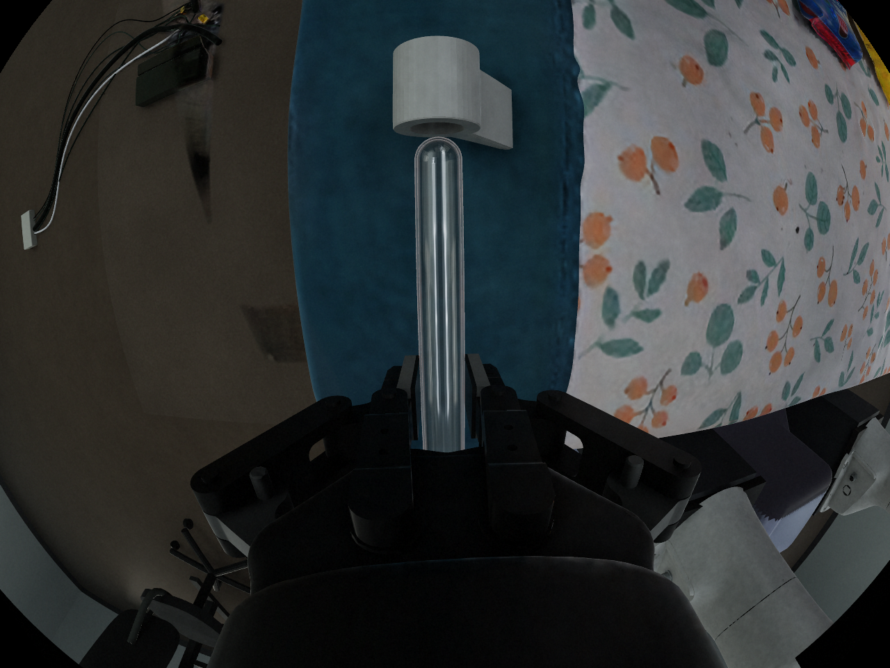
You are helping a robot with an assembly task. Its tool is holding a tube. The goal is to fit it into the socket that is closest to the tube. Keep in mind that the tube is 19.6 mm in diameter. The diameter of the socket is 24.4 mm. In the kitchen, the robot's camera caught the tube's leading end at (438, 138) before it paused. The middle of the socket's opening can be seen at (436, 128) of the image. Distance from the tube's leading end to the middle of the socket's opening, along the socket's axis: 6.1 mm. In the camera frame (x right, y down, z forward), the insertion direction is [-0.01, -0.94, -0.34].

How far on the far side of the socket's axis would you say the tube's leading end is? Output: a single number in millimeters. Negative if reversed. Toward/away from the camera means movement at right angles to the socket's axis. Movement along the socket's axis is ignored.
-8
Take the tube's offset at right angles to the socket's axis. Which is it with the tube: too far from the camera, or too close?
Too close to the camera, 8 mm.
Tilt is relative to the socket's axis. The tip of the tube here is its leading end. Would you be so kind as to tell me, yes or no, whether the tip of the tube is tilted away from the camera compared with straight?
Yes
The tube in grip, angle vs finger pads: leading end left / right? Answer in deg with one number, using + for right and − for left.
0
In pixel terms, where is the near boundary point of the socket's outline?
(436, 122)
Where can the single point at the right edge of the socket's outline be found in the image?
(464, 128)
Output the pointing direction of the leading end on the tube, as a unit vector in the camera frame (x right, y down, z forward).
[-0.02, -0.98, -0.21]
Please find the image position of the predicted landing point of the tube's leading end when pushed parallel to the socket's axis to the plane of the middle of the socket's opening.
(437, 124)
